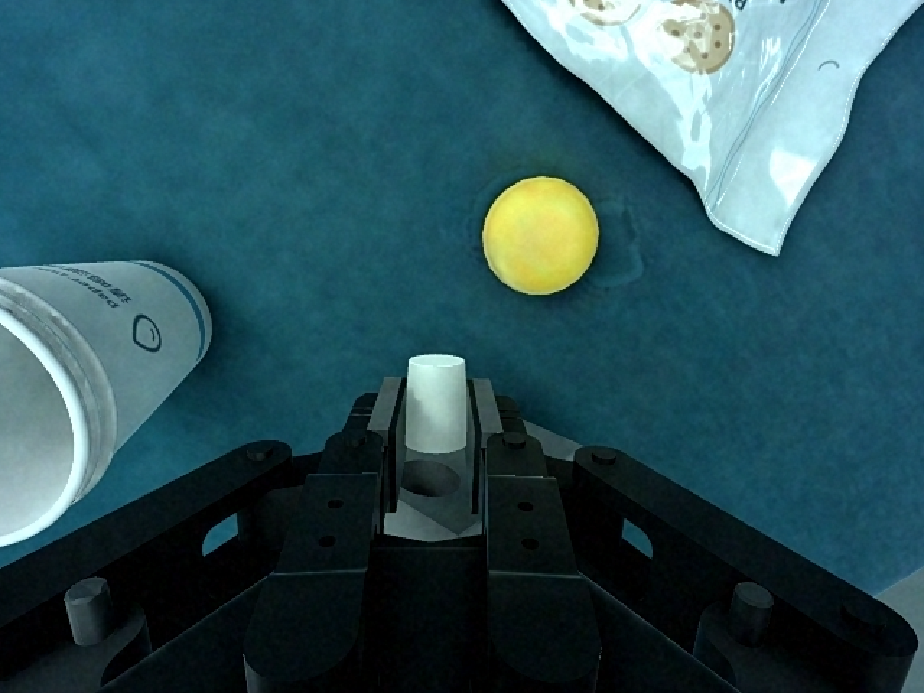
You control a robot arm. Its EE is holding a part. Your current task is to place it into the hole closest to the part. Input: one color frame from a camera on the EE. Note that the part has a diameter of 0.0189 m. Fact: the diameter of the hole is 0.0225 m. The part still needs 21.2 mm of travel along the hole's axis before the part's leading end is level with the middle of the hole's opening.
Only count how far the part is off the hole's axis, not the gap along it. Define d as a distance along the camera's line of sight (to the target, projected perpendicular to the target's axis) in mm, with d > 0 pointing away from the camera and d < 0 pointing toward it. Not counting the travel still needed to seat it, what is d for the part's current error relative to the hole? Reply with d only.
-15.3

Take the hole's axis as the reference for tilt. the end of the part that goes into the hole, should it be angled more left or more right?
left

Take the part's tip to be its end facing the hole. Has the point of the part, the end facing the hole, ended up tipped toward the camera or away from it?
Toward the camera

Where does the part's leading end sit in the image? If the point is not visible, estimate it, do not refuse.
[436, 441]

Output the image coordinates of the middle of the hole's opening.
[427, 477]

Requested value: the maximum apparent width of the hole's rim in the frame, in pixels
68

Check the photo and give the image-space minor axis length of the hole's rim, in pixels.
36

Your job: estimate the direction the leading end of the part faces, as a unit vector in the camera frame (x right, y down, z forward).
[-0.02, 0.98, 0.19]

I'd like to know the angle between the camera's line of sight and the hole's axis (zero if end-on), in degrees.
59.3

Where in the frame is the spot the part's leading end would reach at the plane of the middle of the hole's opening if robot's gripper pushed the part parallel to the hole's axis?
[425, 503]
